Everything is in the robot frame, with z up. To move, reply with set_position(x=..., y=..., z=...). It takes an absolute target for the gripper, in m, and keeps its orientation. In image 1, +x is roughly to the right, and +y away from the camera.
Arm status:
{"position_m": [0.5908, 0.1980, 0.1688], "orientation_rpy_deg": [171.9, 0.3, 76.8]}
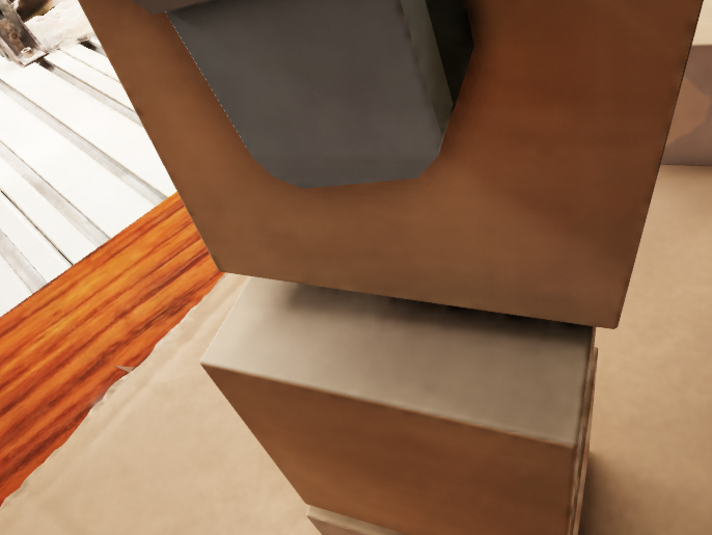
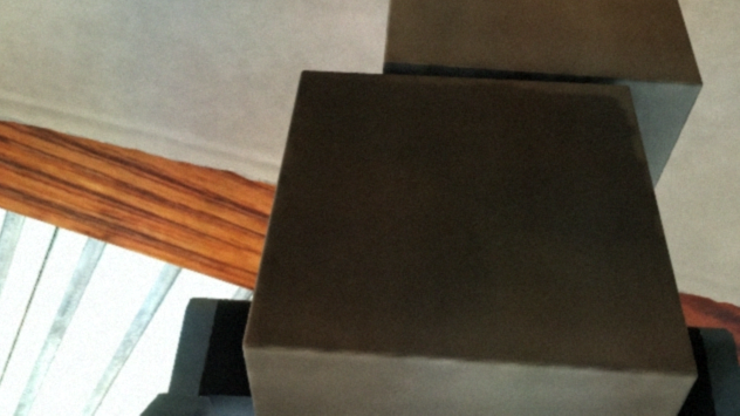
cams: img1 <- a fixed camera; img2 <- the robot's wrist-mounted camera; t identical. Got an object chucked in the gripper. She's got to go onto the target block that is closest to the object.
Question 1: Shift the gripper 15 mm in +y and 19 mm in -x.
set_position(x=0.5718, y=0.2130, z=0.1688)
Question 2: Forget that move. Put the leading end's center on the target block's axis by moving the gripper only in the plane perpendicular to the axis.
set_position(x=0.5863, y=0.1855, z=0.1688)
